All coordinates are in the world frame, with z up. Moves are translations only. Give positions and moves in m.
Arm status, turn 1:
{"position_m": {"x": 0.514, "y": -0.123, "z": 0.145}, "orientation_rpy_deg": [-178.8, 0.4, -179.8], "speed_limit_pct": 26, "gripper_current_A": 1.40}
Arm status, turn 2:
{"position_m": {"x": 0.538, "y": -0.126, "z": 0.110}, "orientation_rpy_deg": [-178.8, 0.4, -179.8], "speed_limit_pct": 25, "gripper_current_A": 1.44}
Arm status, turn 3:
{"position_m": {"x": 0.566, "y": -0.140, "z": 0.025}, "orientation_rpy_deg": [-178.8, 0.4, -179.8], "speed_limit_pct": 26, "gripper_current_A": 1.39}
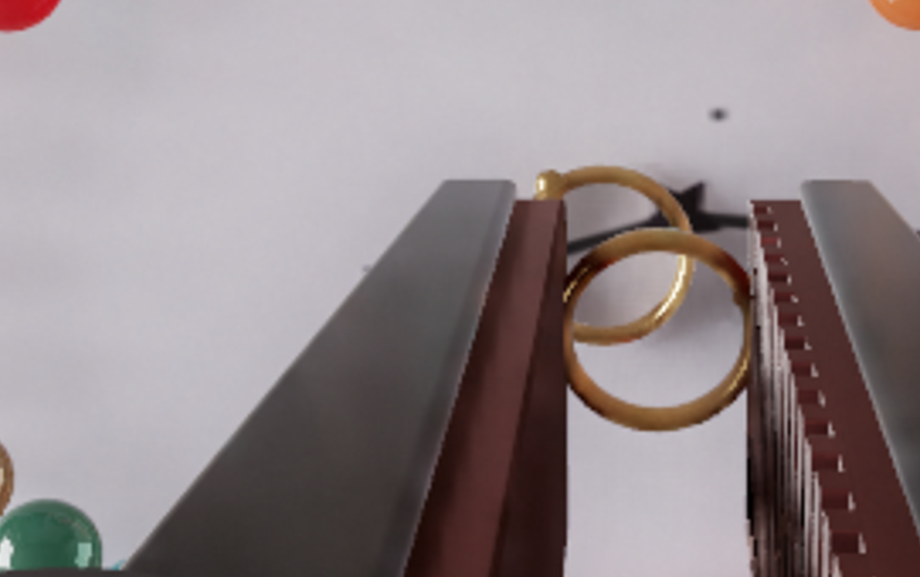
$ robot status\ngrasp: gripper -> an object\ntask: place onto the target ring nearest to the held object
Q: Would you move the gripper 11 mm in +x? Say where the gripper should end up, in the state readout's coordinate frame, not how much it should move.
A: {"x": 0.577, "y": -0.140, "z": 0.025}

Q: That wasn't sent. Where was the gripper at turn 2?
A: {"x": 0.538, "y": -0.126, "z": 0.110}

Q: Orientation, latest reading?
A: [-178.8, 0.4, -179.8]
